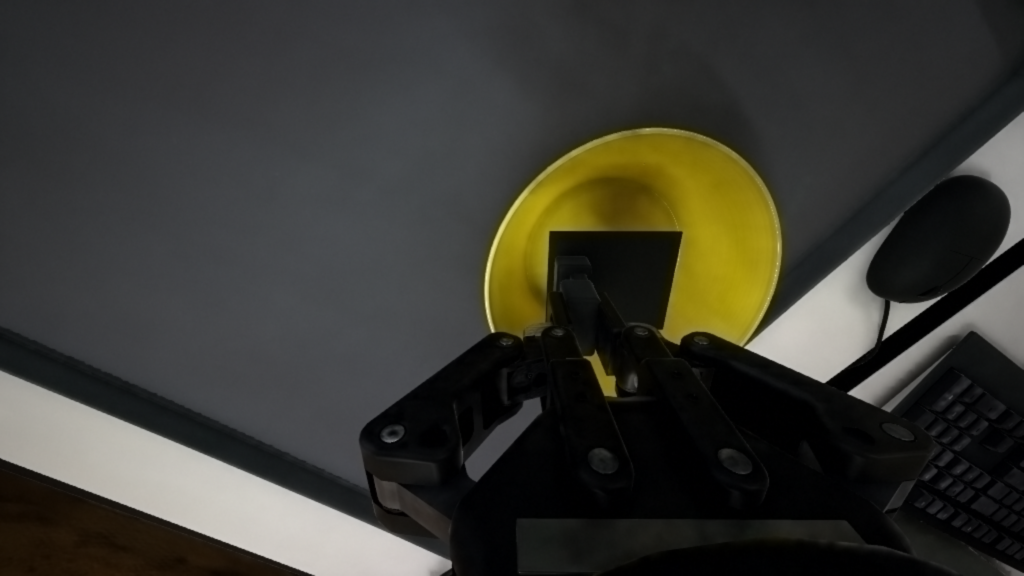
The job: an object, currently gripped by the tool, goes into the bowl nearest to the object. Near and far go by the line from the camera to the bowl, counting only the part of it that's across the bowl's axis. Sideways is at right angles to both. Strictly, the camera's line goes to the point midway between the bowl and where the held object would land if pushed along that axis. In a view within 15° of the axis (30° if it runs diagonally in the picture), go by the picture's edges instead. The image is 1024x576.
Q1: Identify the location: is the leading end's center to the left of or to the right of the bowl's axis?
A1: left
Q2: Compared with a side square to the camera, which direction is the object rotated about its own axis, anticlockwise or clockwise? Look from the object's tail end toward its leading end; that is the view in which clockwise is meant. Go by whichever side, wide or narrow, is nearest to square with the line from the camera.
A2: clockwise
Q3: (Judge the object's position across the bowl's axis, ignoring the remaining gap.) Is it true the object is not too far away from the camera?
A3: Yes
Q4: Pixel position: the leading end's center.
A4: [609, 282]
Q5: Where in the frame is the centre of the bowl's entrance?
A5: [634, 291]
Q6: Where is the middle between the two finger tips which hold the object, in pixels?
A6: [576, 309]
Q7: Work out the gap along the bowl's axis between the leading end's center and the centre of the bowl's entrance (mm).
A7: 3.9 mm
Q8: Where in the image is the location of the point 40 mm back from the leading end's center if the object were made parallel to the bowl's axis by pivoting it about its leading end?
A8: [635, 314]
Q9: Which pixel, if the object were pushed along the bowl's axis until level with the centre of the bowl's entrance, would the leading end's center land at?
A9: [606, 279]
